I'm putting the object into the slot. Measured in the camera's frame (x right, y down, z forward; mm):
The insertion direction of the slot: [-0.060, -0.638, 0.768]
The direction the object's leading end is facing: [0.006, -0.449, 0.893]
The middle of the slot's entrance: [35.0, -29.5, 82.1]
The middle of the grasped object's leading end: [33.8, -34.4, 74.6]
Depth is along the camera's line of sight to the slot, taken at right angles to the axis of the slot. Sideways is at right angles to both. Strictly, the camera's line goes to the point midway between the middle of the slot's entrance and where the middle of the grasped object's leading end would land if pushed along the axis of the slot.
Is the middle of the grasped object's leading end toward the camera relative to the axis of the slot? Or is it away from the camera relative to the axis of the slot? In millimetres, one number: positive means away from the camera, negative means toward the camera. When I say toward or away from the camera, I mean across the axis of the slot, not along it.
-6
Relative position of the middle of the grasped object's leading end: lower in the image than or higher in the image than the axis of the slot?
Higher
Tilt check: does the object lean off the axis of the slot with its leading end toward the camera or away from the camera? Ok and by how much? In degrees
Away, 10 deg
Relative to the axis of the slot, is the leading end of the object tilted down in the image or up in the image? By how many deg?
Down, 9 deg
